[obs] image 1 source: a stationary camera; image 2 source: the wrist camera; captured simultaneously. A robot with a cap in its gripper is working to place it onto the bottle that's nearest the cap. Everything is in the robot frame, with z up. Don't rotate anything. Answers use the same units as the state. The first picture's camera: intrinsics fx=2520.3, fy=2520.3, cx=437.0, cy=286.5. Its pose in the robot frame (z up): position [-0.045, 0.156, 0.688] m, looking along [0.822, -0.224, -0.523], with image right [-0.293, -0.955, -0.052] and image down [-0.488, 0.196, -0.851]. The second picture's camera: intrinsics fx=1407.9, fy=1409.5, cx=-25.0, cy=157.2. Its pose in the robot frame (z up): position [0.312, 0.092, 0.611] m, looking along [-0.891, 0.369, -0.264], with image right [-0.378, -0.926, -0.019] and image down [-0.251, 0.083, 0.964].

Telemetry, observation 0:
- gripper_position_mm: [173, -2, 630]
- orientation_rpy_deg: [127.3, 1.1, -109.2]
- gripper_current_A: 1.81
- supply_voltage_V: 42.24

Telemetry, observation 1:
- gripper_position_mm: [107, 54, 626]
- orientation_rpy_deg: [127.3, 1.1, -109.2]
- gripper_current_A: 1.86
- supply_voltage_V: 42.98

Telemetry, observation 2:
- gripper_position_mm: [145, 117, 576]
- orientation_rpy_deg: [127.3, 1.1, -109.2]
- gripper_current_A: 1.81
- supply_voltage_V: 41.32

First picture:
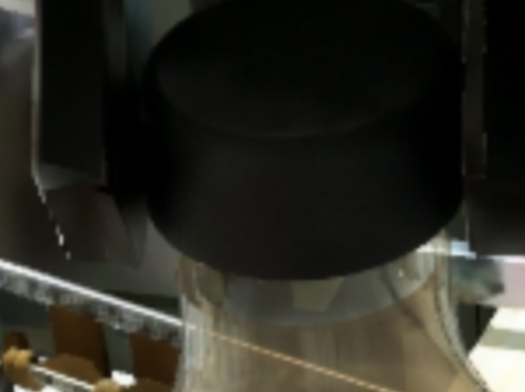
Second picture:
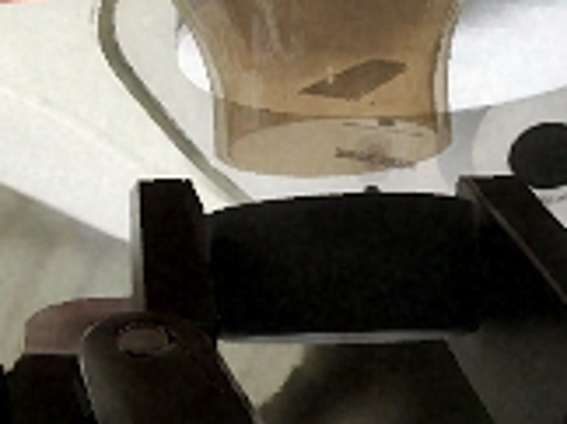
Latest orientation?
[127.3, 1.1, -109.2]
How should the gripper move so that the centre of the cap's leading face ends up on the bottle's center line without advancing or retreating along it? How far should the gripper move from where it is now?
[-1, 0, 0]
